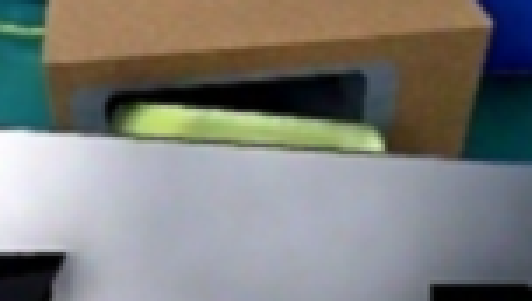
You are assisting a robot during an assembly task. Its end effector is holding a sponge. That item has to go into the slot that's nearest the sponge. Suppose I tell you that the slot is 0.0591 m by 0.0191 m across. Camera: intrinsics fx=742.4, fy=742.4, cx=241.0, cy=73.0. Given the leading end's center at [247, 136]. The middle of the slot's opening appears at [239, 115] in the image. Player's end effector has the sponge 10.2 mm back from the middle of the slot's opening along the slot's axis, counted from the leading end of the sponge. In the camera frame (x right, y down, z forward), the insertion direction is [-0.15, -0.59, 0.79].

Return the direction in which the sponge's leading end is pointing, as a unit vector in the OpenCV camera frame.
[0.07, -0.58, 0.81]
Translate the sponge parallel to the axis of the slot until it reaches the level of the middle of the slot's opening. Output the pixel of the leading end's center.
[239, 107]
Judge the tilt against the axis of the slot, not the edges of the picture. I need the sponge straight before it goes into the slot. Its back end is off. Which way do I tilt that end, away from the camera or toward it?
Away from the camera.
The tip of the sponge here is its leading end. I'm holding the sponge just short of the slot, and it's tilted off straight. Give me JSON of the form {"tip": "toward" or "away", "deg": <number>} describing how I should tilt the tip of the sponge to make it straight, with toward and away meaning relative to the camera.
{"tip": "toward", "deg": 3}
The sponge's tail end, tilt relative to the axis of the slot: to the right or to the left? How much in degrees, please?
Left, 13°
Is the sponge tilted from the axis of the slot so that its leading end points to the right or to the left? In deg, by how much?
Right, 13°
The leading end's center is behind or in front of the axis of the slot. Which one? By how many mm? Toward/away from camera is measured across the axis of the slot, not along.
In front, 2 mm
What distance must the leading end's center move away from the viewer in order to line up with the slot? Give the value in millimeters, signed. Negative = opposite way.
2
